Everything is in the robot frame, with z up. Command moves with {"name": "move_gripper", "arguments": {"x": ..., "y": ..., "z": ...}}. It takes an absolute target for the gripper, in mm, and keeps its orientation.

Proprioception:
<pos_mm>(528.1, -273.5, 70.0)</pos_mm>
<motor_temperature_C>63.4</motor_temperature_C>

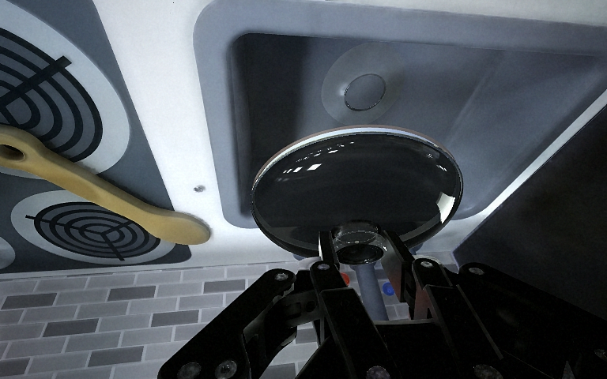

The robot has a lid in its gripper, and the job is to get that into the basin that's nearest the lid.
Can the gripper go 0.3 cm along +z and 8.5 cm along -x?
{"name": "move_gripper", "arguments": {"x": 443.1, "y": -273.5, "z": 73.0}}

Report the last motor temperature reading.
63.4 C
